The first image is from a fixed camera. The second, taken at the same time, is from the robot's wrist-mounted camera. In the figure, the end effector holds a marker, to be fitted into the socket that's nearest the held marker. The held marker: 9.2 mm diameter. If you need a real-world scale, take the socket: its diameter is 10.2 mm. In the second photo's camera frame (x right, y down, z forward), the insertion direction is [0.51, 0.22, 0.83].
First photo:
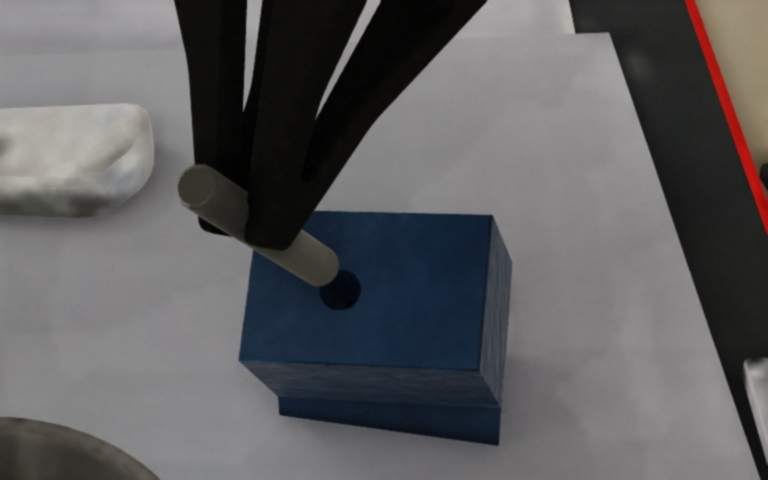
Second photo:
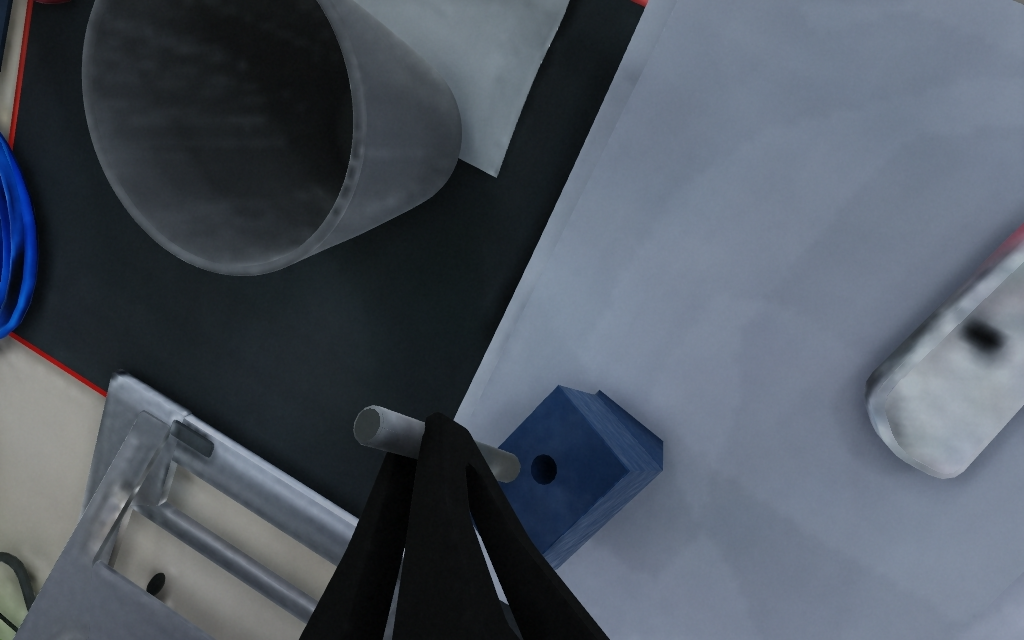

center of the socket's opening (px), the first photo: [340, 290]
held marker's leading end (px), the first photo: [321, 267]
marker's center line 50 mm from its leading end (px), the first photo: [228, 207]
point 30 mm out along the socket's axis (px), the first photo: [308, 248]
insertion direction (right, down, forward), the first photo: [0.20, 0.33, 0.92]
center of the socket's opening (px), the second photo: [543, 469]
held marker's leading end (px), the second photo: [508, 468]
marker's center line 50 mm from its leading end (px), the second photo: [409, 437]
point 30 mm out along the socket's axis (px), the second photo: [496, 469]
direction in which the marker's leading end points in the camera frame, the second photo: [0.47, 0.36, 0.80]
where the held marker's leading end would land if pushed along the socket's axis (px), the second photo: [540, 468]
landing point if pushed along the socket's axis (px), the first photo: [342, 295]
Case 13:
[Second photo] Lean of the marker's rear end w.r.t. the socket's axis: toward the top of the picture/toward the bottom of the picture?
up
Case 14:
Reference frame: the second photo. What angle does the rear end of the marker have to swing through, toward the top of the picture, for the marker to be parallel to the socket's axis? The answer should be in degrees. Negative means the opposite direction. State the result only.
-8
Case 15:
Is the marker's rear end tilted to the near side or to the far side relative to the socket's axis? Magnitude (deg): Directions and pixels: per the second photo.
near side, 2 deg
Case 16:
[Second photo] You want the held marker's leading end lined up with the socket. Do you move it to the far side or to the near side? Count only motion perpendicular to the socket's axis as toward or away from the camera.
near side
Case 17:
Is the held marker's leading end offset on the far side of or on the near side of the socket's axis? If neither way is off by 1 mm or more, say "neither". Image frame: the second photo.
far side
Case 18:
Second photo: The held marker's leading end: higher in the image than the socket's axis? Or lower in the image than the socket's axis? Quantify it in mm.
higher, 0.5 mm
